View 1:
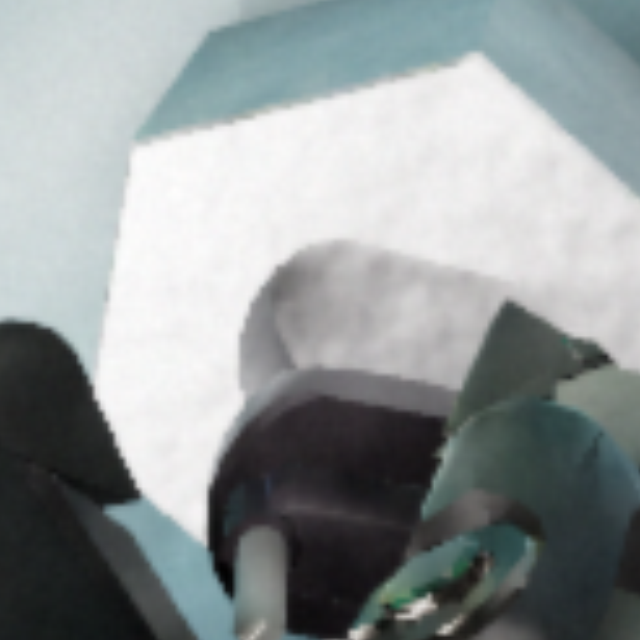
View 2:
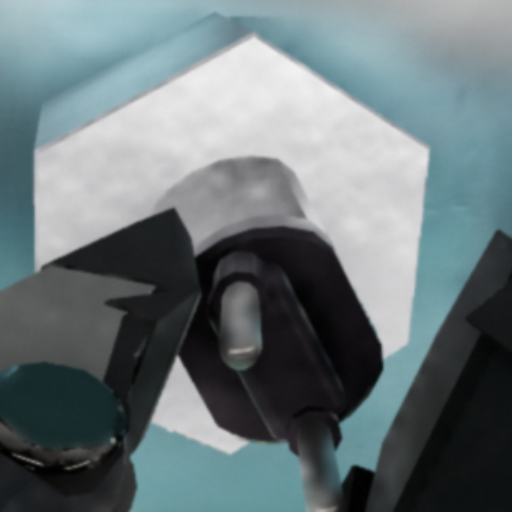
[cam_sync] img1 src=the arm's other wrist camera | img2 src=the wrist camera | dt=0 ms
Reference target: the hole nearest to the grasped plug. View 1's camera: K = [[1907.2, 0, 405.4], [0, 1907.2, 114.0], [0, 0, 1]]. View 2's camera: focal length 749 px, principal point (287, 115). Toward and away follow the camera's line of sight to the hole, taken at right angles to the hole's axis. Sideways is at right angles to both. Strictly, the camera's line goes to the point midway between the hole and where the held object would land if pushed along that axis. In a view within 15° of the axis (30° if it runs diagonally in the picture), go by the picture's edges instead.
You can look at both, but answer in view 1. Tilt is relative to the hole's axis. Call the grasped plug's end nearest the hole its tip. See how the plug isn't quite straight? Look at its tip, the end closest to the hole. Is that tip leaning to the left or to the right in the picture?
Left

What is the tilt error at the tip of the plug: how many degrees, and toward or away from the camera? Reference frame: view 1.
9.5° away from the camera
